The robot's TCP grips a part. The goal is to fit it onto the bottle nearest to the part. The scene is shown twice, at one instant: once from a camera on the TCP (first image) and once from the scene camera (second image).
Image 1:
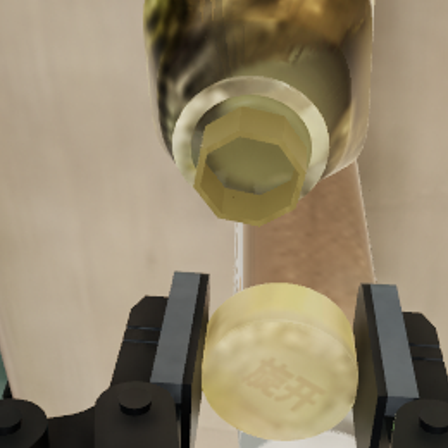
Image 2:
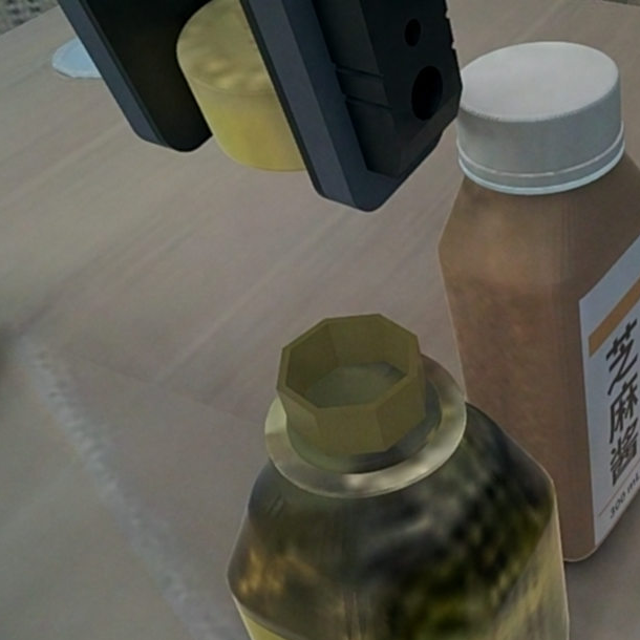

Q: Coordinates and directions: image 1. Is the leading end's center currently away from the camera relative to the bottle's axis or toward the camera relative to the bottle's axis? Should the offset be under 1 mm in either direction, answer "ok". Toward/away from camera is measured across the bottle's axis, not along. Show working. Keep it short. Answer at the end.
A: Image 1: leading end at (278, 342), bottle at (249, 180)
Image 2: leading end at (314, 113), bottle at (348, 361)
Let g be the gap along the axis, d the offset away from image 1's camera, and s the offset to the right in image 1
s ≈ 8.5 mm
In image 1 it looks 31.0 mm out along the axis: 0.55 g + 0.84 d - 0.03 s = 31.0
In image 2 it looks 4.9 mm across the axis (right is positive): 0.76 d - 0.65 s = 4.9
Solving: g = 35.9 mm, d = 13.7 mm
Answer: away

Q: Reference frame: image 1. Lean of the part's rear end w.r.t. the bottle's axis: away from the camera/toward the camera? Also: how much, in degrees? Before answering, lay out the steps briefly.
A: If it were straight, the part would be seen about 43° from end-on
It's seen about 36° from end-on
Its rear end leans 43 - 36 = 7° toward the camera, so its leading end points away from the camera
Answer: toward, 7°
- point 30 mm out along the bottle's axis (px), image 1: (240, 265)
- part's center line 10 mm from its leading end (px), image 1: (277, 373)
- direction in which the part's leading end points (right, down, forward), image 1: [0.04, -0.56, 0.83]
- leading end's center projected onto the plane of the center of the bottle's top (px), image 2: (359, 298)
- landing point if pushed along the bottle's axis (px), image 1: (283, 234)

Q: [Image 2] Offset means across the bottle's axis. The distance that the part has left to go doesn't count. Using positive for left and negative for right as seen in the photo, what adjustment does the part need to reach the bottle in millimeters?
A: +4.6 mm
